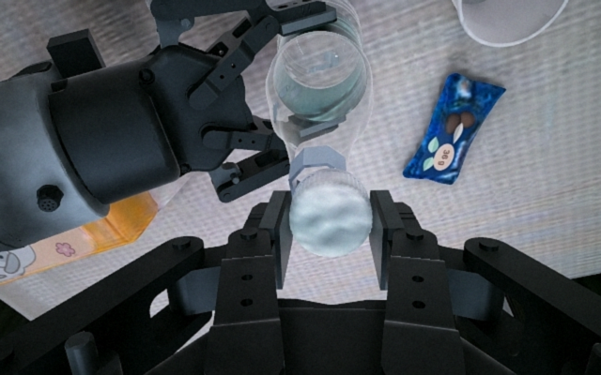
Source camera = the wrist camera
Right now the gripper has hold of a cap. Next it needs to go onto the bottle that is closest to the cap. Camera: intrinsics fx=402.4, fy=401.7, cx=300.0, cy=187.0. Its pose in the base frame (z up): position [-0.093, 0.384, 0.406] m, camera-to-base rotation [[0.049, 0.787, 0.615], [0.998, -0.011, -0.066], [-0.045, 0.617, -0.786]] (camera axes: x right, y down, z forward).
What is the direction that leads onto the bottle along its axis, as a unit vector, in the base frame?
[0.00, 0.00, -1.00]
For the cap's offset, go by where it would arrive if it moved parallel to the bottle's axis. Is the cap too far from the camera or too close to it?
Too far from the camera, by 2 mm.
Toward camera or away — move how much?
2 mm toward the camera.
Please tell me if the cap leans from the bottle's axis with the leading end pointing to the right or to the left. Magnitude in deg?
0.8 deg right
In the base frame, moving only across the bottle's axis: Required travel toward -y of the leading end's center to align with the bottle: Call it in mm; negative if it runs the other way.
5
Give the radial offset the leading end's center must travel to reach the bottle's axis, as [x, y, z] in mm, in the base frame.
[-2.4, -4.9, 0.0]
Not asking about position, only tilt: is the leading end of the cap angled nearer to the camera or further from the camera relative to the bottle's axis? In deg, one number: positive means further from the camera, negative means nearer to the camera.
17.3
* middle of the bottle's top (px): (318, 187)
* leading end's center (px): (330, 204)
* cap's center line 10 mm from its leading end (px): (330, 214)
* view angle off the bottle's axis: 38.1 deg
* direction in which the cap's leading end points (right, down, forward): [0.07, -0.36, 0.93]
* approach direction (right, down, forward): [0.05, -0.62, 0.79]
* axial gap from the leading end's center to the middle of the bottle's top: 8 mm
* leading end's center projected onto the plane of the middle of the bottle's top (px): (330, 191)
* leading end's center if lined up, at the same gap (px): (318, 199)
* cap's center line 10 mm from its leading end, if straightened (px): (330, 220)
